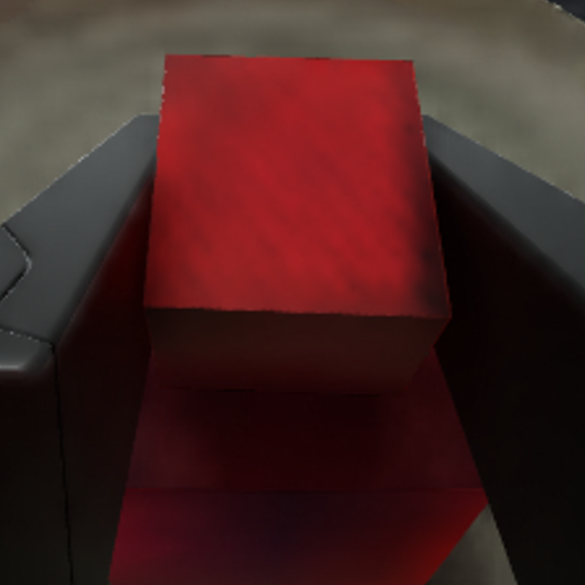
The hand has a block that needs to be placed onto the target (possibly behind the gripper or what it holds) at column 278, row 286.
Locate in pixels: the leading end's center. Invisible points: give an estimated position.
x=277, y=272
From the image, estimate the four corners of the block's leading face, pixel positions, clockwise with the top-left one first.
x=175, y=168, x=377, y=175, x=400, y=398, x=159, y=388
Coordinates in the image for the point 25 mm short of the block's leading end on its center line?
x=289, y=190
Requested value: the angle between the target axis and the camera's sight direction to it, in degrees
27°
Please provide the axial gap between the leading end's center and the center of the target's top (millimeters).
4 mm
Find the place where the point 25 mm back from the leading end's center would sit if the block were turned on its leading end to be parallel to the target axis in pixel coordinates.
x=294, y=167
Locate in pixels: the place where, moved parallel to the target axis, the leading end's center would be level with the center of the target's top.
x=275, y=287
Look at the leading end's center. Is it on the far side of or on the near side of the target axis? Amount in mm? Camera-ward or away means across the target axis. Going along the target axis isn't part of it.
0 mm
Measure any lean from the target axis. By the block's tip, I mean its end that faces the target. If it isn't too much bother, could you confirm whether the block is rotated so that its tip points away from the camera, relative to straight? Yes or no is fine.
Yes
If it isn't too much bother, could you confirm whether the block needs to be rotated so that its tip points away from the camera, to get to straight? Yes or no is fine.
No
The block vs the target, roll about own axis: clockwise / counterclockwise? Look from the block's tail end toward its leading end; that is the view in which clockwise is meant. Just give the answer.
clockwise
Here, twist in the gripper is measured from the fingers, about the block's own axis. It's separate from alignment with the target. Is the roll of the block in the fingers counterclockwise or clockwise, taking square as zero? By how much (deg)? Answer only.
clockwise, 2°
